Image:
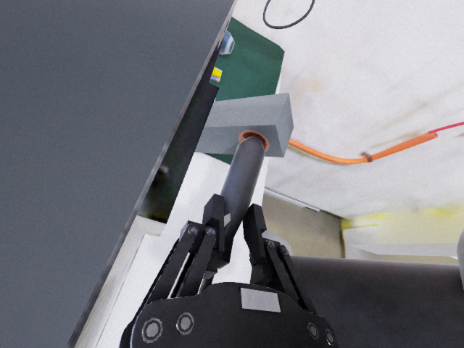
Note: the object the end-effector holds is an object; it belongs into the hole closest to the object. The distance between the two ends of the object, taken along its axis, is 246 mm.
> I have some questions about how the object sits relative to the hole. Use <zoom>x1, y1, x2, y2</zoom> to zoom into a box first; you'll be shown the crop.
<zoom>150, 90, 300, 240</zoom>
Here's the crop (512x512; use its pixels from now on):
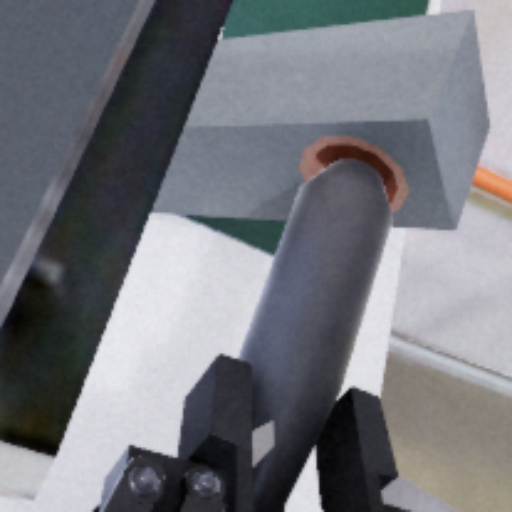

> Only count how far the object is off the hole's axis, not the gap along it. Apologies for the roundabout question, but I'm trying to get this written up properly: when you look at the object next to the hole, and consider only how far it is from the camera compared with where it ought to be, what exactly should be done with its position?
Move it farther from the camera

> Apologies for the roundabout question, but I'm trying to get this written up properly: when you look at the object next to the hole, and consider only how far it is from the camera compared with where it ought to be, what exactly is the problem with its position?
It's too close to the camera

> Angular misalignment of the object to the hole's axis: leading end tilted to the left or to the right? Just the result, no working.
left

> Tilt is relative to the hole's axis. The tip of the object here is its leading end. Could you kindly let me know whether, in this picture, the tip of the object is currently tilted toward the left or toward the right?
The tip is tilted toward the left.

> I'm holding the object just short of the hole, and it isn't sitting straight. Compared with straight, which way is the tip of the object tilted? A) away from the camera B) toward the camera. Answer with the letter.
B

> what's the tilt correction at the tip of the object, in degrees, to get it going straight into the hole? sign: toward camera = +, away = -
-3.9°
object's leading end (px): (354, 177)
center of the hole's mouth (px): (352, 179)
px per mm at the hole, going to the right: 3.8
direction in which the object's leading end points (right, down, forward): [0.31, -0.85, 0.42]
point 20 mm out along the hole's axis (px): (326, 236)
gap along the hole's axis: 6.9 mm
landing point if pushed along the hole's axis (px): (363, 158)
